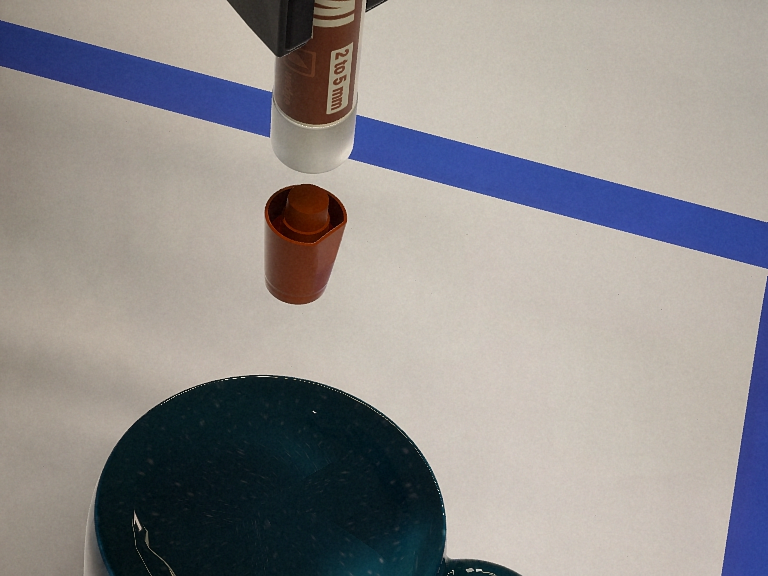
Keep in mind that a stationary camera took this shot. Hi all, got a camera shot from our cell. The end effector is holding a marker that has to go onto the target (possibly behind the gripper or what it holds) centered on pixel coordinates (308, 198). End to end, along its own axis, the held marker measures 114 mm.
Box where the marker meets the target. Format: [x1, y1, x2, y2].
[160, 0, 460, 300]
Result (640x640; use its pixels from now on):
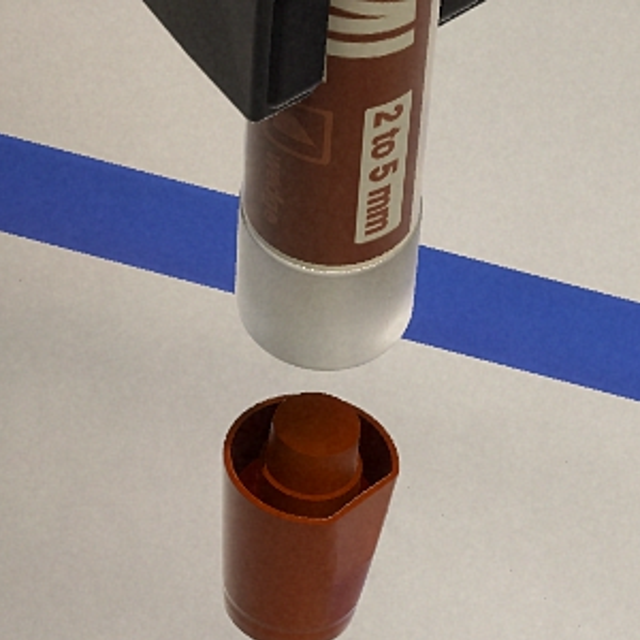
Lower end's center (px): [324, 300]
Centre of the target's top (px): [316, 423]
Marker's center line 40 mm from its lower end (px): [341, 45]
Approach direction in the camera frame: [-0.14, 0.65, 0.74]
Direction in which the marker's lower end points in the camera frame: [-0.07, 0.53, 0.84]
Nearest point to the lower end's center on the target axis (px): [338, 286]
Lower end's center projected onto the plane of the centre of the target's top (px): [302, 437]
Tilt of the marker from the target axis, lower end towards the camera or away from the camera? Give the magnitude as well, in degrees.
Away, 9°
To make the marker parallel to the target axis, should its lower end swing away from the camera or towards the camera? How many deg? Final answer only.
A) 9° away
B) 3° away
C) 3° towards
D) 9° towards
D
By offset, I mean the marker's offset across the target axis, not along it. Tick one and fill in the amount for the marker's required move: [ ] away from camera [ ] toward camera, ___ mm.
Away from camera, 2 mm
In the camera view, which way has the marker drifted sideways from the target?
To the left
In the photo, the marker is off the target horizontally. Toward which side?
The left side
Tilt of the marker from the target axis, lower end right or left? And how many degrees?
Right, 3°
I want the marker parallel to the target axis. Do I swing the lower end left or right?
Left
